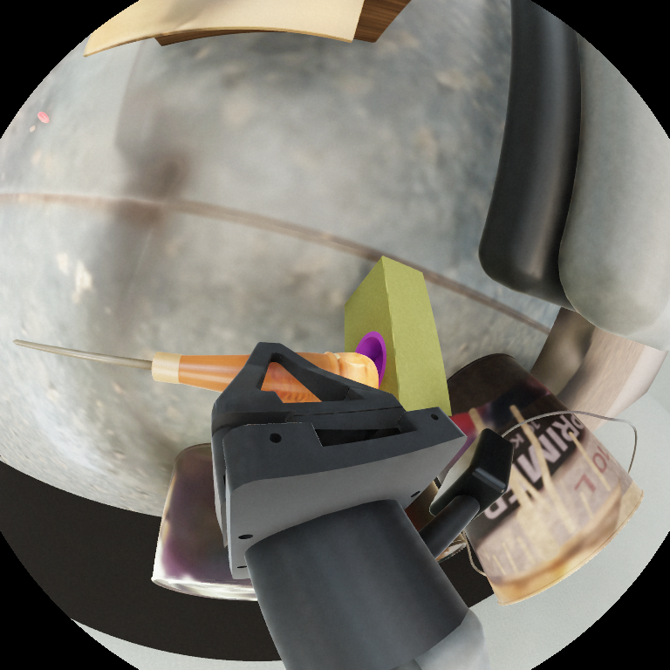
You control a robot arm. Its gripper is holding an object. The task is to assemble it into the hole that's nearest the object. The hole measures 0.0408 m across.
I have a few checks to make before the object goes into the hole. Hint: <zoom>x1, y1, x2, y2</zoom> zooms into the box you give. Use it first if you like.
<zoom>160, 220, 460, 520</zoom>
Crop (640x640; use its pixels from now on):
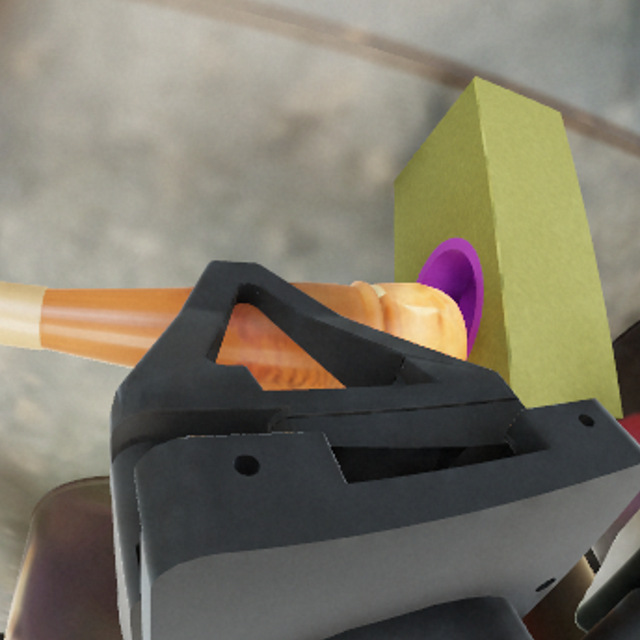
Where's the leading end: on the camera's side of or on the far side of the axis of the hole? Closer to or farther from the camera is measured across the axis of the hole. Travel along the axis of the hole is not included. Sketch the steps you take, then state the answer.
Leading end at [442, 348], hole at [440, 312]
Gap along the axis ≈ 1.3 mm
Pushed straight in, it lands at [446, 348]
Its miss has a component of 12.3 px towards the camera
Scale that way ≈ 1.54 px/mm
Offset = 12.3 / 1.54 = 8.0 mm
So: Camera's side
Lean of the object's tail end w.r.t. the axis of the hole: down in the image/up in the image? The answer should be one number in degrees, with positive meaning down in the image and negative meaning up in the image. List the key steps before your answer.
Leading end at [442, 348]
50 mm back along its center line: [278, 340]
If it were straight, that would be at [281, 318]
The difference has a component of 21.2 px down in the image
At about 3.69 px/mm, that's 21.2 / 3.69 = 5.7 mm
Its tail end leans asin(5.7 / 50) = 7° that way, so its leading end points up in the image
So: 7
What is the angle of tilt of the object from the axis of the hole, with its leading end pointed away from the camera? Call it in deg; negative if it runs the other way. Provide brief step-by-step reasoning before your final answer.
If it were straight, the object would be seen about 61° from end-on
It's seen about 61° from end-on
Its tail end leans 61 - 61 = 0°
So: 0
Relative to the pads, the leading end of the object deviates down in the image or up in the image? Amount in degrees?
1° up
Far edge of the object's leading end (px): [418, 342]
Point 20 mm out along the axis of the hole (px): [383, 300]
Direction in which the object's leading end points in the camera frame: [0.92, 0.11, 0.37]
